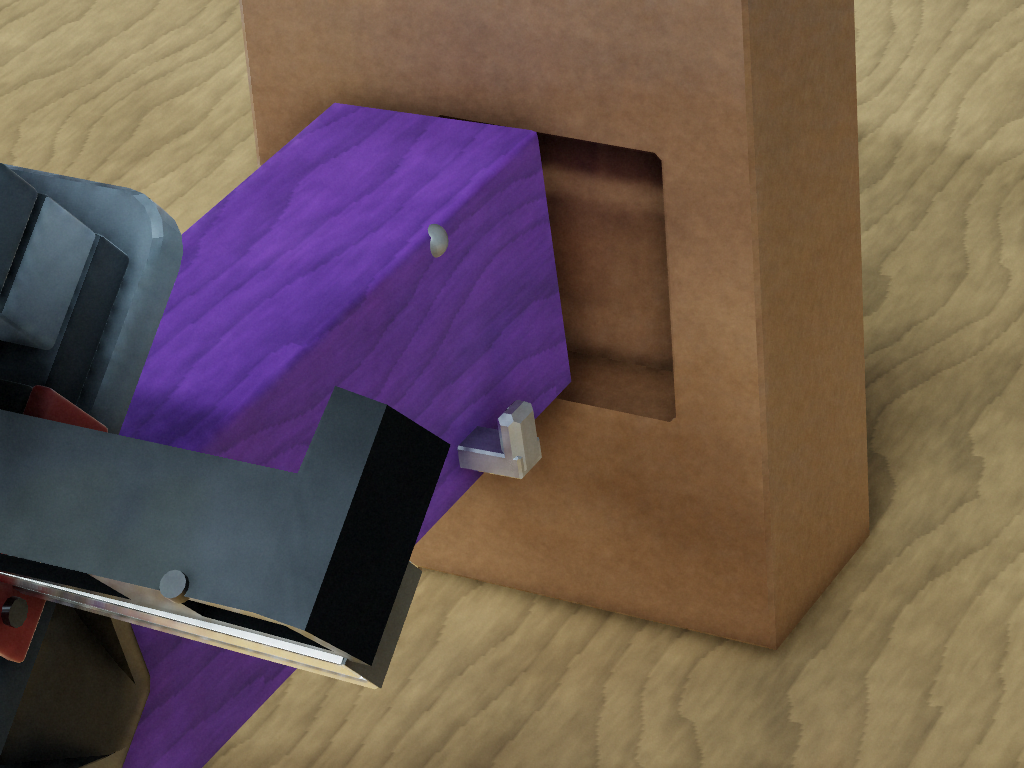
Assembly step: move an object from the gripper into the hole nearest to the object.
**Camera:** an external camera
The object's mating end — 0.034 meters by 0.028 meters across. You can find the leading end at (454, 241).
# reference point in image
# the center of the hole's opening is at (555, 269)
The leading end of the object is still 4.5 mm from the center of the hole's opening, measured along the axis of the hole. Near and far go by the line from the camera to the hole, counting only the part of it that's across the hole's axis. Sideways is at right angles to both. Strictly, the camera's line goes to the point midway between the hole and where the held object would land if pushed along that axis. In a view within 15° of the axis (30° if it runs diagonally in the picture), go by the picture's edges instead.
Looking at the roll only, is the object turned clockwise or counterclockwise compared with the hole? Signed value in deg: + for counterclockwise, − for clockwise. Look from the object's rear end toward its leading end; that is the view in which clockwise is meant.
+3
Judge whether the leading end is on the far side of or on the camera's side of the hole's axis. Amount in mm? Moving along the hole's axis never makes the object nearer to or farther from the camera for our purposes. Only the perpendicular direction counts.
far side, 4.6 mm
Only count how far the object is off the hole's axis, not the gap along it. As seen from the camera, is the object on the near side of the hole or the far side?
far
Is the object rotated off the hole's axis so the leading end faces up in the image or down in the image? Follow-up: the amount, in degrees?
up, 1°
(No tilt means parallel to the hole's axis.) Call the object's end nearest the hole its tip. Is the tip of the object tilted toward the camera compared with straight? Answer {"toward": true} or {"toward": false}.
{"toward": true}
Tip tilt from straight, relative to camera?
2° toward the camera.
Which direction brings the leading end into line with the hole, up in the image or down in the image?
down
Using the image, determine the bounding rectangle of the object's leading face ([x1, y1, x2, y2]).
[332, 98, 575, 383]
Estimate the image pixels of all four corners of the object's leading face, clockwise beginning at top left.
(332, 98), (540, 127), (575, 383), (373, 348)
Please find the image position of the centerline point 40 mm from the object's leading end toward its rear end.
(275, 411)
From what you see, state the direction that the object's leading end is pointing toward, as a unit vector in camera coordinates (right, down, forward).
[0.48, -0.49, 0.72]
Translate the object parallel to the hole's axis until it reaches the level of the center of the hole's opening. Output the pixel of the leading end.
(472, 225)
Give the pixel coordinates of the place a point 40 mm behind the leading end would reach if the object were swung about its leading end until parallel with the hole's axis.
(279, 403)
